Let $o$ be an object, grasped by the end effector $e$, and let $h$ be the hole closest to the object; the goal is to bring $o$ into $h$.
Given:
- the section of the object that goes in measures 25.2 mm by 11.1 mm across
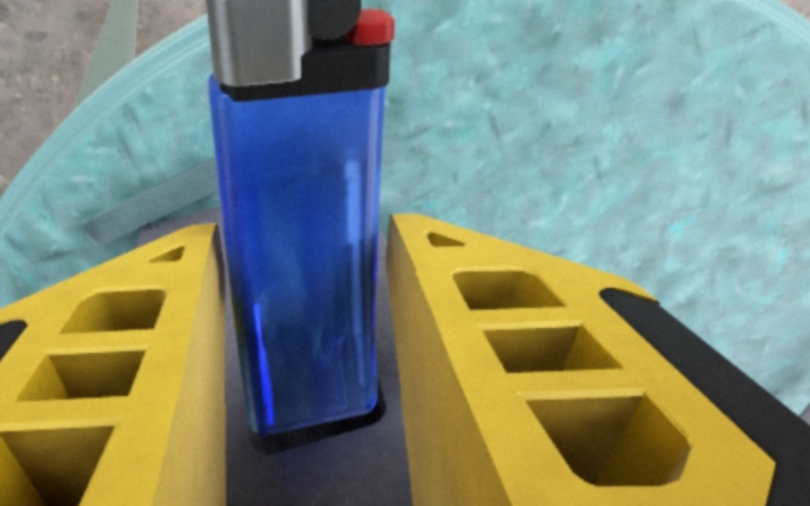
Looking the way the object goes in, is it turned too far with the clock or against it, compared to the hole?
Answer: Against it

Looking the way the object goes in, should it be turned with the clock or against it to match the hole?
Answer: With it

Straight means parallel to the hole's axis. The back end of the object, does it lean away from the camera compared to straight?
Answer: No

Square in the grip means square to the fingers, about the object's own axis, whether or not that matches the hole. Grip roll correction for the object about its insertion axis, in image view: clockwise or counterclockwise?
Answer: clockwise

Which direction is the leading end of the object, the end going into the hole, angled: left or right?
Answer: left

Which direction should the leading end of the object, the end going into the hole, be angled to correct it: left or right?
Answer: right

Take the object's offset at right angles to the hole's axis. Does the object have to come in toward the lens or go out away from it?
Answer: out

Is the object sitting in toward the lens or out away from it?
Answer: in
